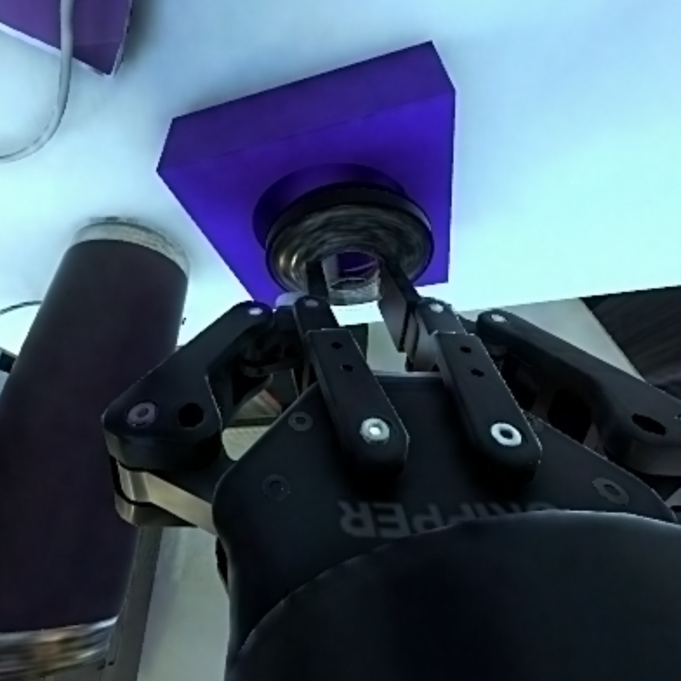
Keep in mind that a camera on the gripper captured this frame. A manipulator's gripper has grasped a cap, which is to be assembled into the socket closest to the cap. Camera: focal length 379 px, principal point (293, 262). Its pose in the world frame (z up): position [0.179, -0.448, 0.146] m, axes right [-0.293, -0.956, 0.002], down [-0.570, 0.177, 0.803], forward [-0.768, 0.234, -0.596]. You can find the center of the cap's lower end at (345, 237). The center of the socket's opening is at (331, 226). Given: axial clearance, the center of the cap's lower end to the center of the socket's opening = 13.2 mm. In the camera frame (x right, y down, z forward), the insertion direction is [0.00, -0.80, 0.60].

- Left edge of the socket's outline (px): (254, 234)
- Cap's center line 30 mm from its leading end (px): (351, 288)
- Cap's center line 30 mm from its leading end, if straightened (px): (351, 289)
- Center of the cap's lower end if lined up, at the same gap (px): (332, 246)
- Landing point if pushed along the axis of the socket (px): (343, 217)

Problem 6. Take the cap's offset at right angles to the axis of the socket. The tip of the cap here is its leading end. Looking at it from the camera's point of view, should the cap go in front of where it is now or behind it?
behind

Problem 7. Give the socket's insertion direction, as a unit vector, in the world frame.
[0.00, 0.00, -1.00]

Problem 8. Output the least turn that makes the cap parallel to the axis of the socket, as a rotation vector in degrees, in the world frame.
[0, -1, 0]

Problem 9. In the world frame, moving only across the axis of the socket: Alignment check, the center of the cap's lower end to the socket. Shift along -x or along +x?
-x

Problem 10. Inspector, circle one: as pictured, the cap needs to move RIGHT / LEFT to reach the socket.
Left

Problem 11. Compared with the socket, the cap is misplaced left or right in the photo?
Right

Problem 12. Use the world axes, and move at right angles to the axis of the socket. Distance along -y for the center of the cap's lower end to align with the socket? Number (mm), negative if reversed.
-7.3

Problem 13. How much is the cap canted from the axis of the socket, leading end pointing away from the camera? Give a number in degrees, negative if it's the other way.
1
